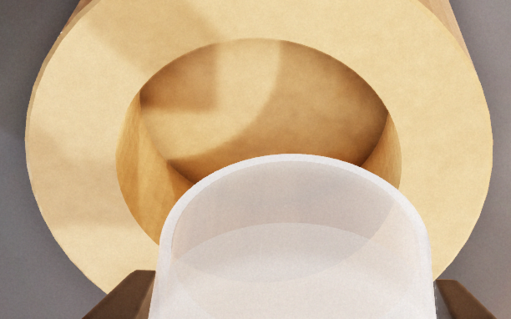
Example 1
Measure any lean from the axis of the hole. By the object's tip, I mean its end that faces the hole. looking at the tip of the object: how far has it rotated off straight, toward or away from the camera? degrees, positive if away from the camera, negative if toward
-8°
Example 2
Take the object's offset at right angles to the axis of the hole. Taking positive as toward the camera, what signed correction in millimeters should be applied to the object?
+7.1 mm
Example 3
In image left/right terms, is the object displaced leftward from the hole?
No
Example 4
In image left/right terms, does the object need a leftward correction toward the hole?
Yes
